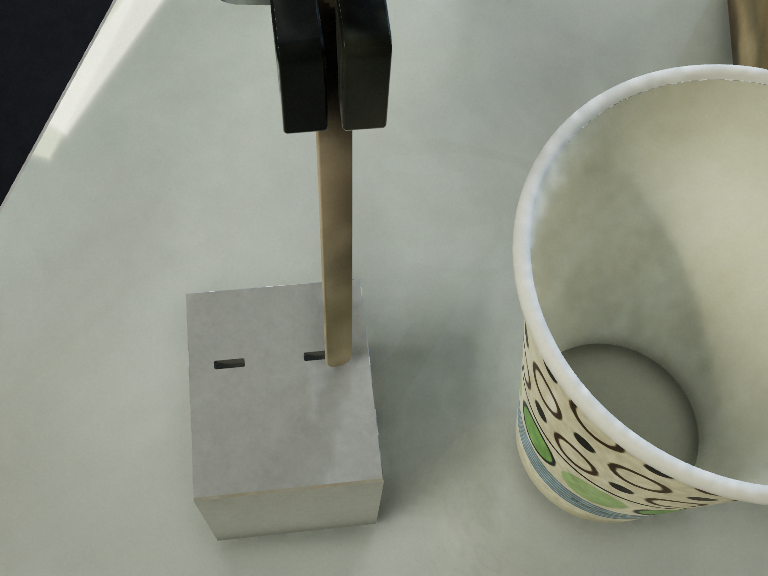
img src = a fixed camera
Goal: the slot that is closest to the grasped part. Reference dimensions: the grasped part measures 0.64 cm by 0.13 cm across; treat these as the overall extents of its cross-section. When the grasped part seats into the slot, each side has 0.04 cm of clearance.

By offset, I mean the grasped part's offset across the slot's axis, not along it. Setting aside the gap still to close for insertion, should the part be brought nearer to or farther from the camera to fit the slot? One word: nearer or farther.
farther

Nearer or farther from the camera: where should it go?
farther

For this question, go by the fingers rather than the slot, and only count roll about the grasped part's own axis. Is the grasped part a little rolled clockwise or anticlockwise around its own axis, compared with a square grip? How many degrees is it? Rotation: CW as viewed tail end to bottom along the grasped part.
Anticlockwise, 14 deg

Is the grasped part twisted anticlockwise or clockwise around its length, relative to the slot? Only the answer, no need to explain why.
Anticlockwise

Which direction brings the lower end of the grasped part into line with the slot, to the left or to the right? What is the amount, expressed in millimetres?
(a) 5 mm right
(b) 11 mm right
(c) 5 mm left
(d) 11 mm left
c

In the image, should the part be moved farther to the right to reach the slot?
No

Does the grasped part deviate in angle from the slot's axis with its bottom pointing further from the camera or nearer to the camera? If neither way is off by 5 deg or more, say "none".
Nearer

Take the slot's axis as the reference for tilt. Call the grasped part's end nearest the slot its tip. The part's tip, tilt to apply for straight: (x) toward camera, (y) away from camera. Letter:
y

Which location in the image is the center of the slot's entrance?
(318, 355)

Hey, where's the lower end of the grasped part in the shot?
(338, 364)

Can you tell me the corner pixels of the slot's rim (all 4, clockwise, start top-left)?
(303, 352), (333, 349), (334, 358), (304, 361)

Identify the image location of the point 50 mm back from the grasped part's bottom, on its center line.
(336, 233)

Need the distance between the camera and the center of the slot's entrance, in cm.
23.8 cm

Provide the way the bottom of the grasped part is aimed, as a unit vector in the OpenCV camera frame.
[-0.03, 0.57, 0.82]

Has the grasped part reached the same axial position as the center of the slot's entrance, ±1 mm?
Yes

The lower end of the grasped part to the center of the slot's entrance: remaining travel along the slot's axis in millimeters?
1 mm

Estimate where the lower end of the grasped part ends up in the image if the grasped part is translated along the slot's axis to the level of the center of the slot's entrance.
(338, 364)

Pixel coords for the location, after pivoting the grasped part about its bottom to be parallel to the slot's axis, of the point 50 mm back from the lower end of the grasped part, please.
(339, 274)
